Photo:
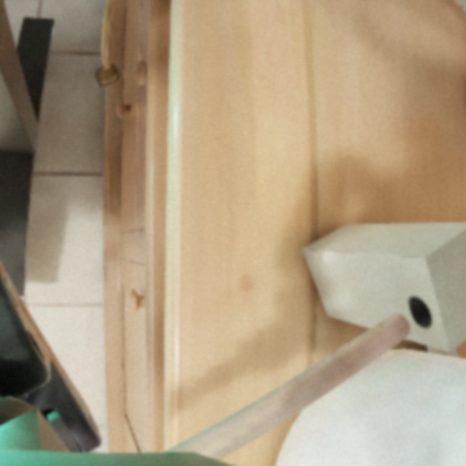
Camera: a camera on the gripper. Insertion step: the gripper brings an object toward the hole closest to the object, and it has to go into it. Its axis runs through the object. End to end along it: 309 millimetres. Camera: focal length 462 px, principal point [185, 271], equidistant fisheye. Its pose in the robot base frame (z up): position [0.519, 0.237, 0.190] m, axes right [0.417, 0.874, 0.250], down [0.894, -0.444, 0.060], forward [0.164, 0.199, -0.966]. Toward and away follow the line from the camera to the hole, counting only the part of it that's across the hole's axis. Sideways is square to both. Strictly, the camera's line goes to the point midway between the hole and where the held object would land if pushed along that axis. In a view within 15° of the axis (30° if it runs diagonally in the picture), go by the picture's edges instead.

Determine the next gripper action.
Swing the object's rear end 4 deg further from the camera, pivoting on its leading end. Then guide it straight in.
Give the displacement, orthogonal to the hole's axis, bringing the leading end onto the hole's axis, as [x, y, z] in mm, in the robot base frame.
[0.5, 0.0, 0.3]
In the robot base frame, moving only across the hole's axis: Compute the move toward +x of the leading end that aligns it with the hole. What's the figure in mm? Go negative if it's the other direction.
1
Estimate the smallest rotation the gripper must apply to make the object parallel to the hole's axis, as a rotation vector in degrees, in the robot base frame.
[4, 0, 2]
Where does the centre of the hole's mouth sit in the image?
[419, 312]
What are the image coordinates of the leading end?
[403, 322]
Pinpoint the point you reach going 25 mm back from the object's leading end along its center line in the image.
[362, 352]
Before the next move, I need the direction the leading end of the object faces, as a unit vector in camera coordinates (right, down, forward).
[0.87, -0.42, 0.27]
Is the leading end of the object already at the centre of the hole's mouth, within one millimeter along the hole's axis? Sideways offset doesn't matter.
no
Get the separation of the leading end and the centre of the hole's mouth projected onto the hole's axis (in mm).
10 mm
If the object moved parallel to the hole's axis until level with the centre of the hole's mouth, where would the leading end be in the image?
[419, 311]
